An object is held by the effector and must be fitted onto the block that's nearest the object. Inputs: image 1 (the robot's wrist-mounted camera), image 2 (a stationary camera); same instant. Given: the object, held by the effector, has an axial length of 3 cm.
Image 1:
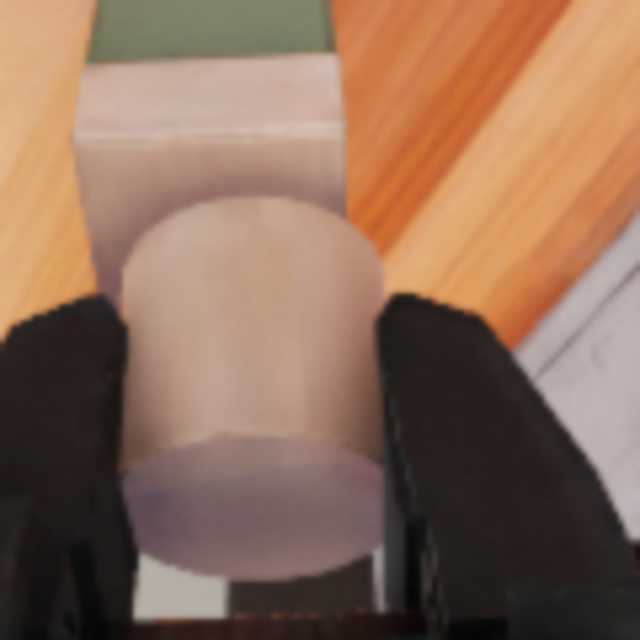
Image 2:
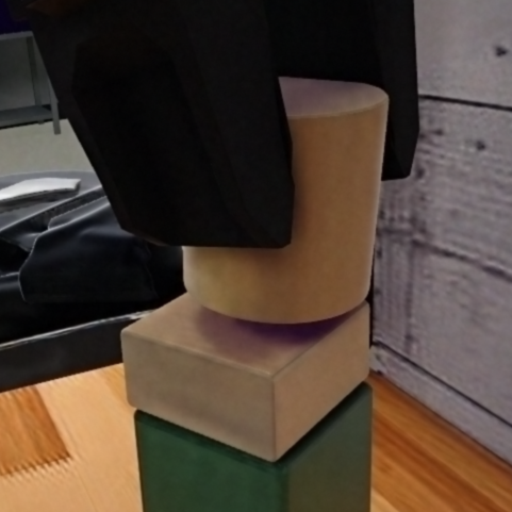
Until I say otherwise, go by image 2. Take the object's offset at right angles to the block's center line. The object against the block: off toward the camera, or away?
away

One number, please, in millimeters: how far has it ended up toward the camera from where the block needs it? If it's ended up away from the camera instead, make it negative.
-1.6 mm

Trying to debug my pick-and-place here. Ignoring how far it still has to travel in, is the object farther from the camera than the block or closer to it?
Farther

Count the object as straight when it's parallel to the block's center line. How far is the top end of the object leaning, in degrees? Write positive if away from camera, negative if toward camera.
-2°

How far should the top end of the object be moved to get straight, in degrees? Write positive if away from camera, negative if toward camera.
+2°

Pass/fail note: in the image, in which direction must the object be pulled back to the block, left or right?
Left

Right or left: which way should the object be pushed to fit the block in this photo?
It should be pushed to the left.

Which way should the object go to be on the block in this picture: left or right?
left

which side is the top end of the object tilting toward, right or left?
right

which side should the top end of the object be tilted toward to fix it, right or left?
left

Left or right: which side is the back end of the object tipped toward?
Right
